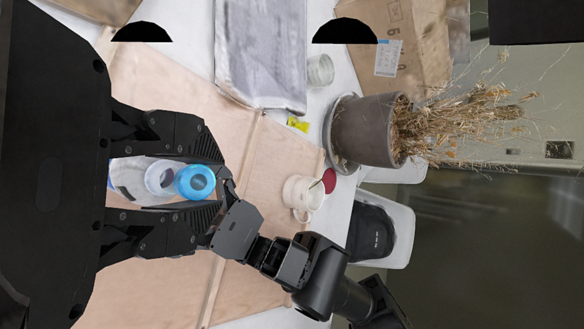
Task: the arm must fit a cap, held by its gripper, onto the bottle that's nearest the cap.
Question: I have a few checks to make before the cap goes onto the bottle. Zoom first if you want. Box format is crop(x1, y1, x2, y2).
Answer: crop(120, 120, 220, 220)
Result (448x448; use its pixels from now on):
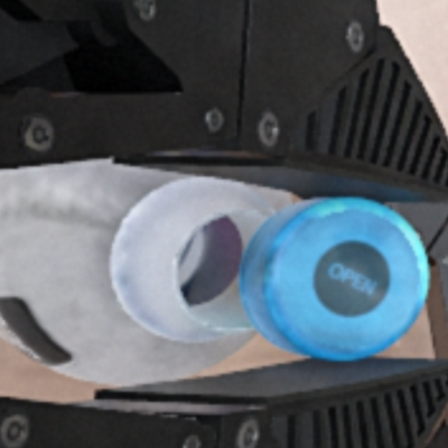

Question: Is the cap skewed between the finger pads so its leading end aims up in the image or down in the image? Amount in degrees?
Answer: up, 0.1 degrees

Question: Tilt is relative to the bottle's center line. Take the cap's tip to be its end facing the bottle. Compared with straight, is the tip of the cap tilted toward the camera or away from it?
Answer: The tip is tilted 11.2° away from the camera.

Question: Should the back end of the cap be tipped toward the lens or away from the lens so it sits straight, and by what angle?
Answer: Away from the lens, 11.2°

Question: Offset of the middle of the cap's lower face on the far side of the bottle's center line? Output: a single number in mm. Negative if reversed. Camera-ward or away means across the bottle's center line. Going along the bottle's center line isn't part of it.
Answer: 13

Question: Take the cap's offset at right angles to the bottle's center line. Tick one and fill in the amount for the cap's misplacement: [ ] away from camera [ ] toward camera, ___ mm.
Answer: Away from camera, 13 mm

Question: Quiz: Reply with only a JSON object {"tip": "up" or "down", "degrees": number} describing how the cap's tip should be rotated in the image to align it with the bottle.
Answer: {"tip": "up", "degrees": 3.7}

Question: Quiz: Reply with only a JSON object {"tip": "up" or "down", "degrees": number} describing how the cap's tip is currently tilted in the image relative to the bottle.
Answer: {"tip": "down", "degrees": 3.7}
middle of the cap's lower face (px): [323, 277]
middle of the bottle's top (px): [238, 269]
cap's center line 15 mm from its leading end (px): [349, 278]
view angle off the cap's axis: 17.2 degrees
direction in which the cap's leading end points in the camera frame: [-0.64, 0.04, 0.76]
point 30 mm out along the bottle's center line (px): [312, 292]
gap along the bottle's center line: 8 mm
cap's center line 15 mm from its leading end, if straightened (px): [361, 288]
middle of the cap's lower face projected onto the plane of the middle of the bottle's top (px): [305, 272]
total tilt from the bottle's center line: 11.8 degrees
